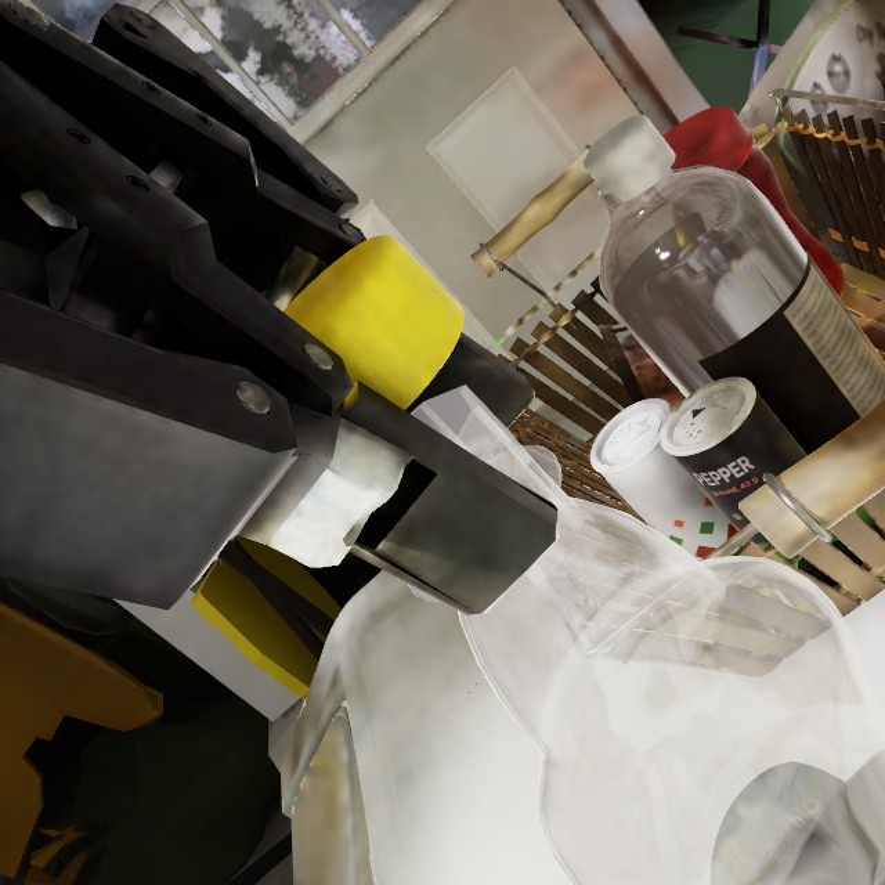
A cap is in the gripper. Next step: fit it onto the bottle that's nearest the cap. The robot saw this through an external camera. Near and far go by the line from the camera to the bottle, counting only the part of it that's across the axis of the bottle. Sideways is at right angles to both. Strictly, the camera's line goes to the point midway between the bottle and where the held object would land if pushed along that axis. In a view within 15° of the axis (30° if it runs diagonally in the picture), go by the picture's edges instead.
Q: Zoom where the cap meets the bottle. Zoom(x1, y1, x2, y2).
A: zoom(280, 230, 650, 600)
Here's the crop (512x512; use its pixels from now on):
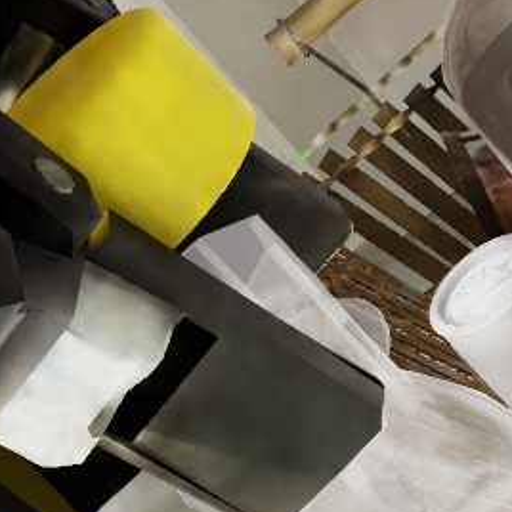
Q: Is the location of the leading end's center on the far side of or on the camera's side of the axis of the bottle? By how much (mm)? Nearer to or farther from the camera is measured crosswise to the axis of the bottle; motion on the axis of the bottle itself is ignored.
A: Far side, 0.5 mm
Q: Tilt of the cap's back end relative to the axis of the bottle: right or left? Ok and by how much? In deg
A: Left, 1 degree
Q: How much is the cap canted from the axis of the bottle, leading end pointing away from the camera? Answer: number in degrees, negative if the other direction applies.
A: 0
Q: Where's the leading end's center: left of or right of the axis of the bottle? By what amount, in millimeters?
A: Right, 4.5 mm
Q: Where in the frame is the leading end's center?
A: [143, 212]
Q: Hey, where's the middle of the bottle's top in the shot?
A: [180, 304]
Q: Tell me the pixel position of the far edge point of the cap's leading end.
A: [114, 186]
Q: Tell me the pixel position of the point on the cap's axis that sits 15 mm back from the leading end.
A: [50, 121]
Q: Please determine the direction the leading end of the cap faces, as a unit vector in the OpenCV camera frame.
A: [0.66, 0.65, 0.37]
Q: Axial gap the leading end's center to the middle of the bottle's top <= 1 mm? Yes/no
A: No
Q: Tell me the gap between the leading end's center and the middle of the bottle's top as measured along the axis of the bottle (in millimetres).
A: 11.2 mm
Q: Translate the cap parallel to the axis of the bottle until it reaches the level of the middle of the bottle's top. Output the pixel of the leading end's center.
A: [206, 276]
